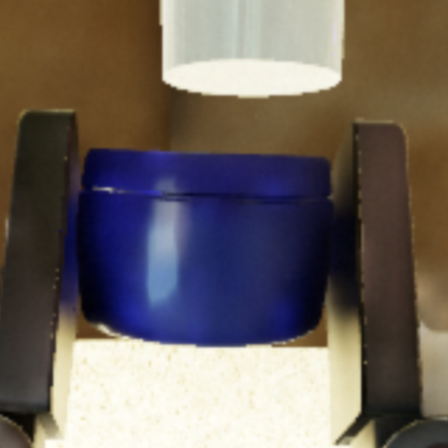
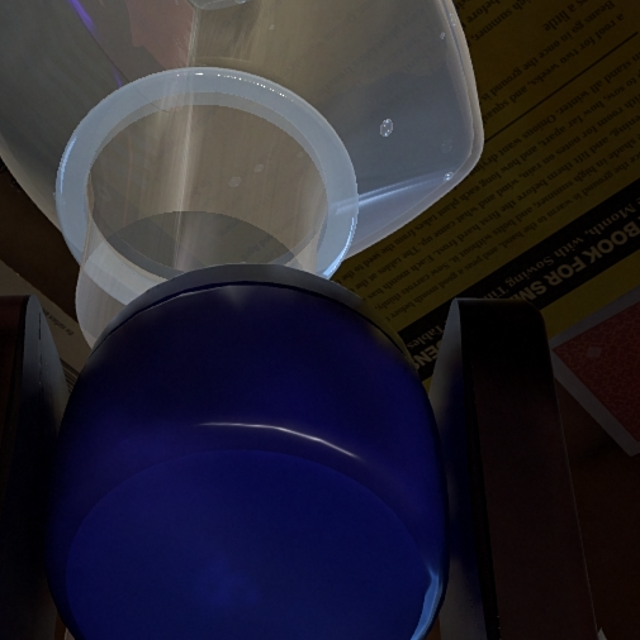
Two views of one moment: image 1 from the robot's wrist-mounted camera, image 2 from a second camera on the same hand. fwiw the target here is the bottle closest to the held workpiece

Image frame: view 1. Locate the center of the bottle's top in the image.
[251, 79]
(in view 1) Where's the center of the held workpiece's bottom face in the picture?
[207, 153]
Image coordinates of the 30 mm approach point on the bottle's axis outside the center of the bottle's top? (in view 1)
[246, 314]
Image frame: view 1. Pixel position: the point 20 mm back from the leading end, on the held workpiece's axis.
[201, 313]
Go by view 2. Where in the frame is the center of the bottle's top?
[194, 312]
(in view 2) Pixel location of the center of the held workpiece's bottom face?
[250, 406]
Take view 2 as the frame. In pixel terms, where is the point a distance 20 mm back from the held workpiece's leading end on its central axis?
[244, 570]
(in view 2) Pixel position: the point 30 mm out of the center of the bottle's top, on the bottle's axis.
[167, 567]
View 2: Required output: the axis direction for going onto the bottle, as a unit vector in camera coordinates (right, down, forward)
[0.06, -0.56, 0.83]
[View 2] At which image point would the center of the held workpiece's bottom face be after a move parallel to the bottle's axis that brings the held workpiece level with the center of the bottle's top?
[252, 334]
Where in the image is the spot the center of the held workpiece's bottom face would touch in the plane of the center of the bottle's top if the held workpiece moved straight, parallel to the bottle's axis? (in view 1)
[209, 74]
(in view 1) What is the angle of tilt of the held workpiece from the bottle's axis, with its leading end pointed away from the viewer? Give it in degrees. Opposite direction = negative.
-6.9
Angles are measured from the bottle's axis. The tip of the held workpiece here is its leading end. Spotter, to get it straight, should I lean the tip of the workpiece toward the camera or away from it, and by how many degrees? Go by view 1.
Away from the camera, 6.9°
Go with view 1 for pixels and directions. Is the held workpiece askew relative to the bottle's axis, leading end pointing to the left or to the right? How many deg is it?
right, 0.8°
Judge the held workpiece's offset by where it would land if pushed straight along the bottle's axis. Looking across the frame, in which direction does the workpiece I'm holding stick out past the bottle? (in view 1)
To the left.
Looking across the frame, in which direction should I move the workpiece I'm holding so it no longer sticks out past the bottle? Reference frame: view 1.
To the right.
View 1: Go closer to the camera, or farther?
Farther.
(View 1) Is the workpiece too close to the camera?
Yes.
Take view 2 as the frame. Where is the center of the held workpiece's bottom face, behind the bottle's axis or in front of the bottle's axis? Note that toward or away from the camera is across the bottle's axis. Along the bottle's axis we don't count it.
behind
